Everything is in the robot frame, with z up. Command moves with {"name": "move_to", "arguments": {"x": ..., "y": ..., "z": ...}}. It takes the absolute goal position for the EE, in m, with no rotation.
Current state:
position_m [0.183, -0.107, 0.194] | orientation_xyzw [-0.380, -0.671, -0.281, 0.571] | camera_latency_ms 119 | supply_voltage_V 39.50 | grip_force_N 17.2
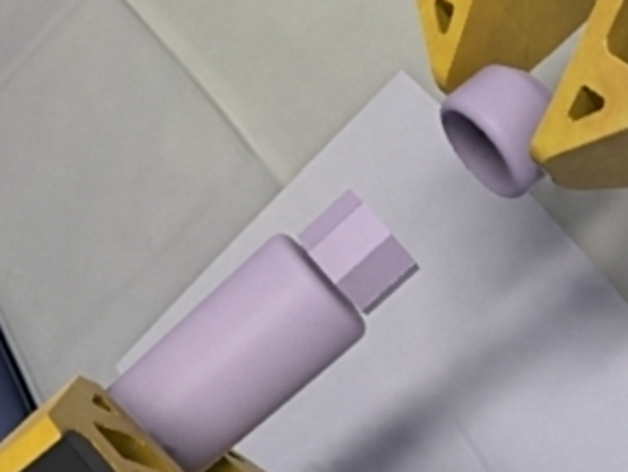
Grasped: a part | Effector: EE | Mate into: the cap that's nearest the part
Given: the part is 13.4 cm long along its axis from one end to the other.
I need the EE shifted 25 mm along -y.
{"name": "move_to", "arguments": {"x": 0.183, "y": -0.132, "z": 0.194}}
